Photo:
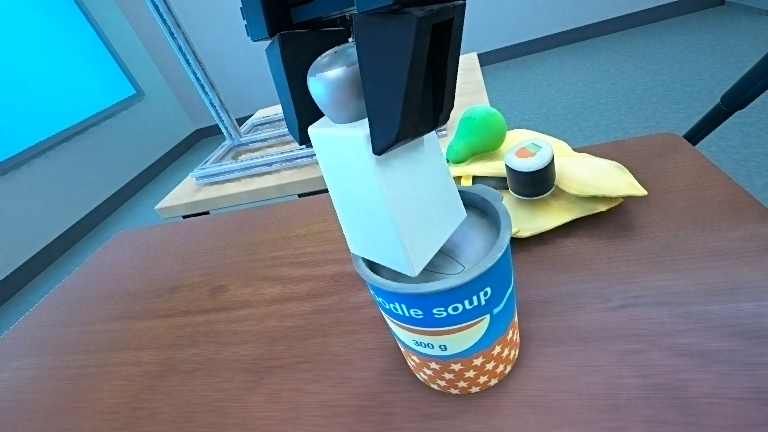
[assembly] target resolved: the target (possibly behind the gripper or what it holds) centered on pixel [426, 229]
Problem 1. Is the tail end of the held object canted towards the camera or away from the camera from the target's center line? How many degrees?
1 degree towards
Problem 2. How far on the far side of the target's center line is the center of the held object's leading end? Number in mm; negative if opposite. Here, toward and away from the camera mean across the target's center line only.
-3.1
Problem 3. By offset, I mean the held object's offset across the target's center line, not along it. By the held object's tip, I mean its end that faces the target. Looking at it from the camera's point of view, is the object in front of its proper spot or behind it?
front
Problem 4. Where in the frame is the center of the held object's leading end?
(408, 235)
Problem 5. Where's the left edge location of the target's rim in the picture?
(359, 249)
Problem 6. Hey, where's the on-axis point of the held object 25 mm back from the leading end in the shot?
(389, 184)
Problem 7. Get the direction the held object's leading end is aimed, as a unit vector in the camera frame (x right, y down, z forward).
[0.31, 0.77, 0.56]
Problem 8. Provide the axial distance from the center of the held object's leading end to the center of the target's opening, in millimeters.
2.3
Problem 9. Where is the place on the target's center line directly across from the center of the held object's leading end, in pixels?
(425, 225)
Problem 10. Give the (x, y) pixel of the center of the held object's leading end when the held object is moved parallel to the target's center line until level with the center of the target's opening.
(409, 239)
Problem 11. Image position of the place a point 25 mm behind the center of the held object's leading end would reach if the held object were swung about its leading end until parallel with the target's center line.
(391, 183)
